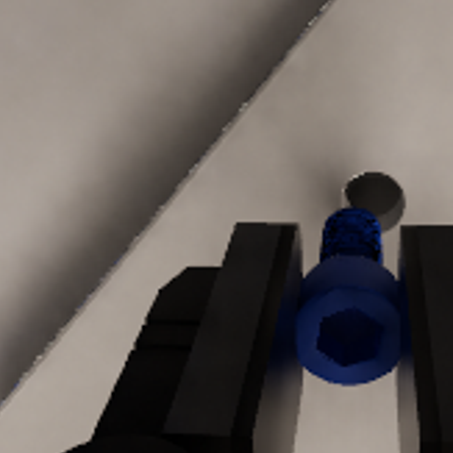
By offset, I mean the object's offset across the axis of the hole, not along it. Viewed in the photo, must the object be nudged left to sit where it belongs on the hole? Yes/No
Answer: No

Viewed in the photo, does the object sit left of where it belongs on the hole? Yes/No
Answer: Yes

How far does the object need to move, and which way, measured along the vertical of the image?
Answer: 3 mm toward the top

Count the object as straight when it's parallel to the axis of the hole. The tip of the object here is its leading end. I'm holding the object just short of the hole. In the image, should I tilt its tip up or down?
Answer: Down

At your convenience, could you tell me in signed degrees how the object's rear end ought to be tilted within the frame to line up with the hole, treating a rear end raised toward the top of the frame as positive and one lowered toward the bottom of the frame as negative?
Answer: +13°

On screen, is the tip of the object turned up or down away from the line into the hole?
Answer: up
